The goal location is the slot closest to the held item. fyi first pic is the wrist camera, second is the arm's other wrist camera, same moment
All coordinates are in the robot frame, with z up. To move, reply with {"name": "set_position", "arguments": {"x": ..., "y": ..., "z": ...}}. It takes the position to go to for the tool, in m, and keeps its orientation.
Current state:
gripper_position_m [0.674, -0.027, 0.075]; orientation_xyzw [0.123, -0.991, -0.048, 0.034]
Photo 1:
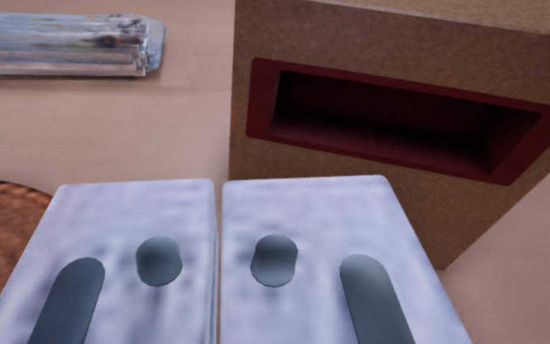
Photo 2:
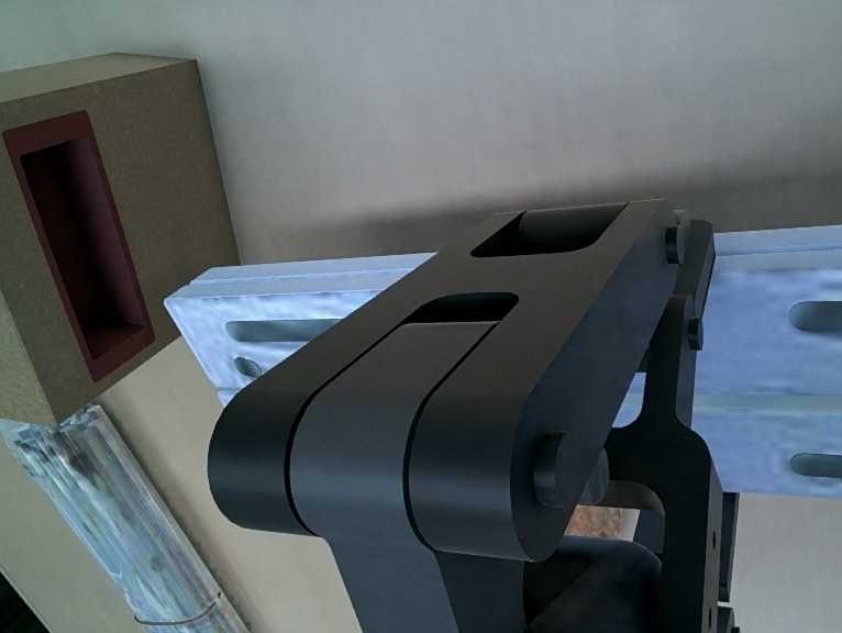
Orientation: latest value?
[0.123, -0.991, -0.048, 0.034]

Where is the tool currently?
[0.674, -0.027, 0.075]
